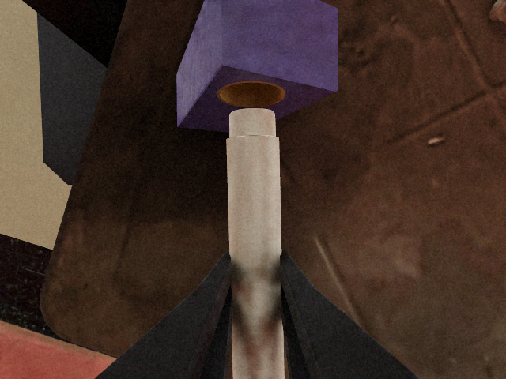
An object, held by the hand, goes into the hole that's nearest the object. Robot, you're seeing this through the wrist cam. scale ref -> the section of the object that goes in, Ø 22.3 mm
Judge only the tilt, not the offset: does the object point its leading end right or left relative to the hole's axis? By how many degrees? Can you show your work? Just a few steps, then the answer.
Leading end at (252, 113)
50 mm back along its center line: (255, 230)
If it were straight, that would be at (253, 233)
The difference has a component of 2.0 px right
At about 2.35 px/mm, that's 2.0 / 2.35 = 0.9 mm
Its tail end leans asin(0.9 / 50) = 1° that way, so its leading end points left
=> 1° left

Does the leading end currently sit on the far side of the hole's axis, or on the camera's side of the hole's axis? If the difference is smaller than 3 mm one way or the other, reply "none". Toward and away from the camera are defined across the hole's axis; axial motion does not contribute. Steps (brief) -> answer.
Leading end at (252, 113), hole at (251, 96)
Gap along the axis ≈ 10.5 mm
Pushed straight in, it lands at (251, 87)
Its miss has a component of 8.3 px towards the camera
Scale that way ≈ 0.92 px/mm
Offset = 8.3 / 0.92 = 9.0 mm
=> camera's side

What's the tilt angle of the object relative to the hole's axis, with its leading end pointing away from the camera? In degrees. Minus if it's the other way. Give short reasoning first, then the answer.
If it were straight, the object would be seen about 73° from end-on
It's seen about 78° from end-on
Its tail end leans 78 - 73 = 5° away from the camera, so its leading end points towards the camera
=> -5

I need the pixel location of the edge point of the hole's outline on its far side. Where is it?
(251, 106)

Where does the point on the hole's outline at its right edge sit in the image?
(282, 95)

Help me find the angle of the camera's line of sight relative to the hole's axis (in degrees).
69

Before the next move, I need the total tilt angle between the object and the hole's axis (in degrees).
5
